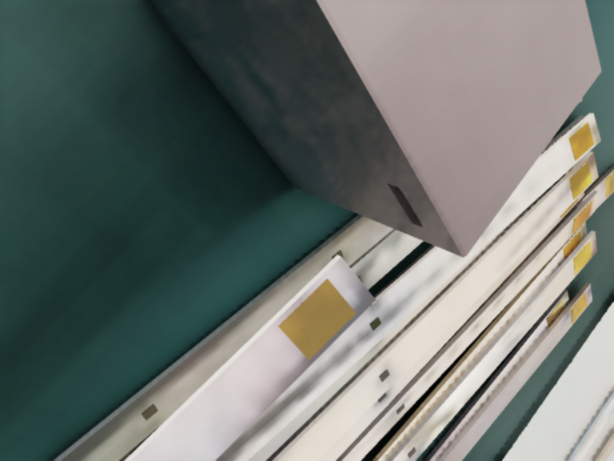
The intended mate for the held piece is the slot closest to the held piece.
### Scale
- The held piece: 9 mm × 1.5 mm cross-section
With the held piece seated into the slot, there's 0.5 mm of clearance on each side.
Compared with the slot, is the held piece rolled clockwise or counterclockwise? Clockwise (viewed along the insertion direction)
counterclockwise
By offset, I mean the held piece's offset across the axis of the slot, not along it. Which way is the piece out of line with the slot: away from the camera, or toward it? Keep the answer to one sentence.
It is out of line toward the camera.
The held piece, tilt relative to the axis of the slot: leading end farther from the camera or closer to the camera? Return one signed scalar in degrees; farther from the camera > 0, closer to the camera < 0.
-2
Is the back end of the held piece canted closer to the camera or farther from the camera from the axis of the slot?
farther
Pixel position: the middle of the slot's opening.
(406, 206)
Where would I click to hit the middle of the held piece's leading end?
(356, 277)
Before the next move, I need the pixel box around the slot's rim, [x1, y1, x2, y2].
[387, 183, 424, 228]
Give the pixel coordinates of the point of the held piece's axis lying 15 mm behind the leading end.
(281, 351)
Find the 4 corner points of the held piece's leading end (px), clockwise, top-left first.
(337, 254), (341, 256), (376, 300), (371, 297)
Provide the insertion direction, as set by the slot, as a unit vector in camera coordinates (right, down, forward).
[0.62, -0.76, 0.22]
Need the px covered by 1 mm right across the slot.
6.6
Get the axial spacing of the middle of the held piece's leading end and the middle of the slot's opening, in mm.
13.9
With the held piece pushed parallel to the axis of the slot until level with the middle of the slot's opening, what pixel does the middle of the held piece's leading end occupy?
(412, 205)
